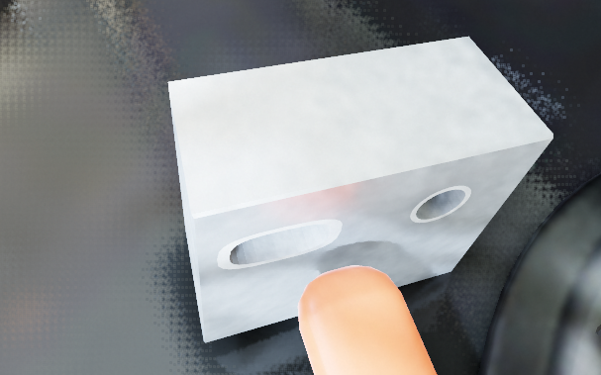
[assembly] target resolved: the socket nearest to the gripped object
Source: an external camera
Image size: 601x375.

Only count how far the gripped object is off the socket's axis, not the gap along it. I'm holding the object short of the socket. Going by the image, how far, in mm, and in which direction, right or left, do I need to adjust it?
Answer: 7.2 mm, left
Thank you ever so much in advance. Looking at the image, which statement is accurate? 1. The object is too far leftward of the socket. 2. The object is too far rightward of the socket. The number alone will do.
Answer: 2
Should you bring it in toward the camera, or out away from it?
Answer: In toward the camera
